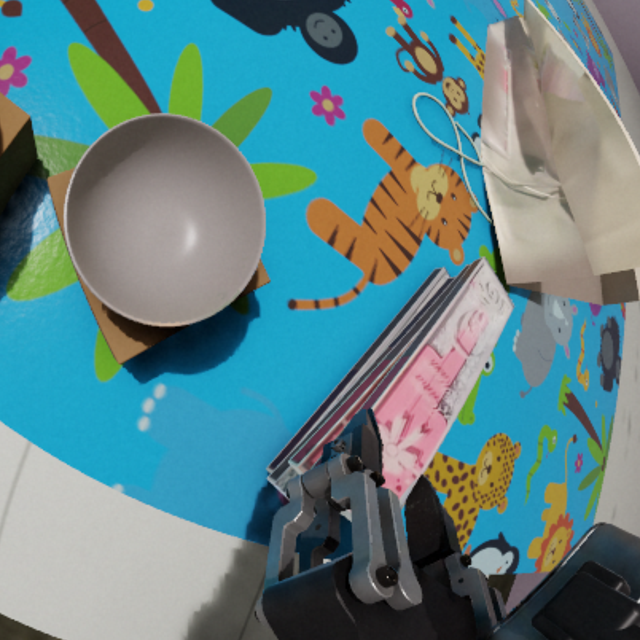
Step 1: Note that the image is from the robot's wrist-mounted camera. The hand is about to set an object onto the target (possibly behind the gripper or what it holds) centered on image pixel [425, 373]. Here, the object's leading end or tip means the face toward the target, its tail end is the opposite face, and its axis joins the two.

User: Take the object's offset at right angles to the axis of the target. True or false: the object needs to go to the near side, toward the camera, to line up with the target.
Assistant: False
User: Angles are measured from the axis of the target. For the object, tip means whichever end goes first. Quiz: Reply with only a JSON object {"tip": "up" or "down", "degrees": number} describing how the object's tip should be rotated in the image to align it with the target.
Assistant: {"tip": "up", "degrees": 10}
